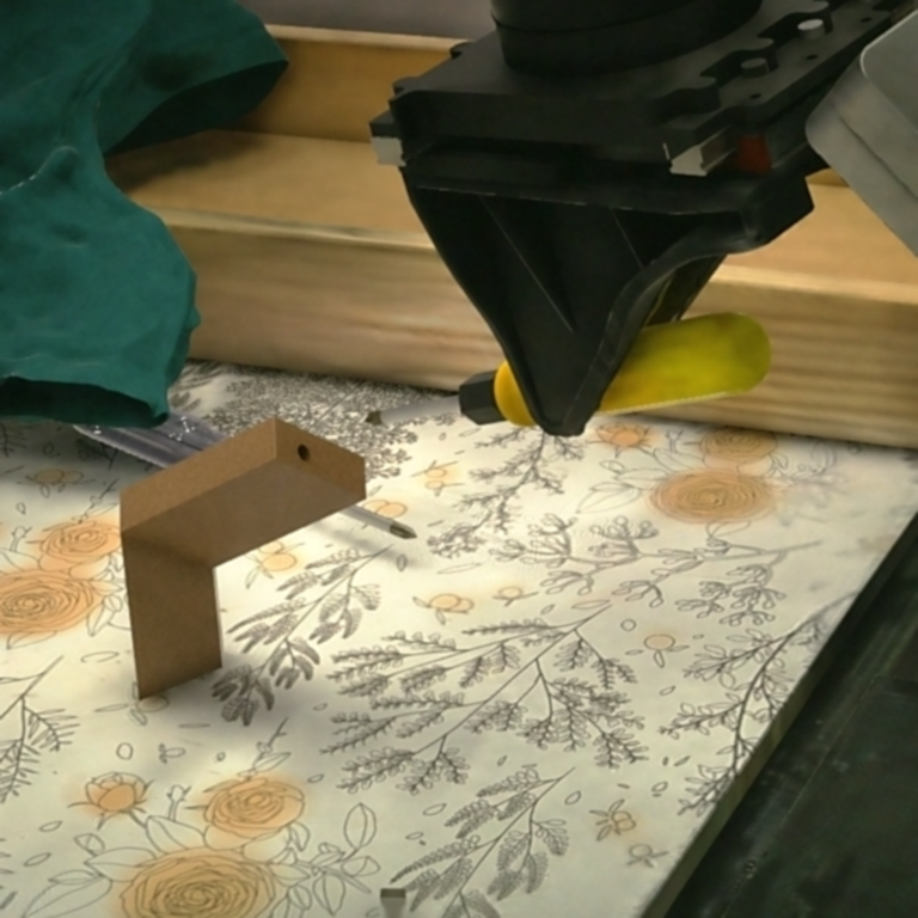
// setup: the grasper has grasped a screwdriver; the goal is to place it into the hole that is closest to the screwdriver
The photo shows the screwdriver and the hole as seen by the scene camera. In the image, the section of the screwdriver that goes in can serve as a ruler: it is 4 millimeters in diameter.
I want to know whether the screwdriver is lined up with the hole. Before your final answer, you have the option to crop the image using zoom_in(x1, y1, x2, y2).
zoom_in(250, 310, 500, 560)
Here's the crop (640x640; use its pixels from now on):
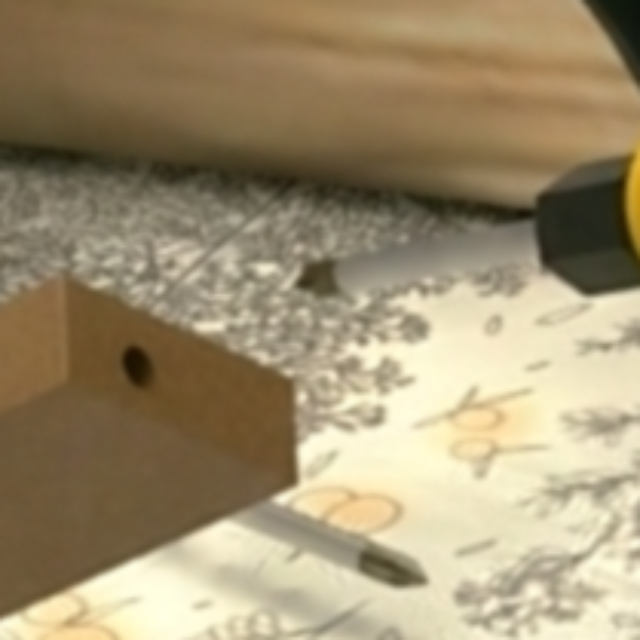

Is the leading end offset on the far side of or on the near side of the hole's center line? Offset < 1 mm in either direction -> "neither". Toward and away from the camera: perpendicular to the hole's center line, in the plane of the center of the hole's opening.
Far side

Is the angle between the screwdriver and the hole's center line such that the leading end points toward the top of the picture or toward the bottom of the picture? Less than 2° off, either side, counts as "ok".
Up

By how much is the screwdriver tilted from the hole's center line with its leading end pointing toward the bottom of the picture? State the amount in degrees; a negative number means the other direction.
-9

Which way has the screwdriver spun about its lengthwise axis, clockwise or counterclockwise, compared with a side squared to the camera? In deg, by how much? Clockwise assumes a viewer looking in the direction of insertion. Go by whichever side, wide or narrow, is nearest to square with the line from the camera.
Can't tell exactly from this view: probably between 48° clockwise and 17° clockwise. I'd look again from closer, or from another side.

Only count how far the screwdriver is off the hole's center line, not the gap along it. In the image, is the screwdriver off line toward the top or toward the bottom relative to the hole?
Toward the top

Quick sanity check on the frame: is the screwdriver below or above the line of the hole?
Above

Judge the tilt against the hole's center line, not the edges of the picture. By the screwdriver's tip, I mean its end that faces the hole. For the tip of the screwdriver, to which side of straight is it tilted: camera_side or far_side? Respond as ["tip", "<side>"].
["tip", "far_side"]

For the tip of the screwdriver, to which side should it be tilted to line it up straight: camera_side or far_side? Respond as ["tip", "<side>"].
["tip", "camera_side"]
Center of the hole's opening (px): (138,367)
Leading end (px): (297,283)
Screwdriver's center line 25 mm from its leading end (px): (447,256)
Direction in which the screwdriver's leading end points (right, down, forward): [-0.63, 0.10, 0.77]
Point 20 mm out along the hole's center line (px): (277,302)
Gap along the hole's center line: 22 mm
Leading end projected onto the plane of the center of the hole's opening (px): (148,354)
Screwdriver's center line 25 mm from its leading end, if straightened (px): (477,198)
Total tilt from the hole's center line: 19°
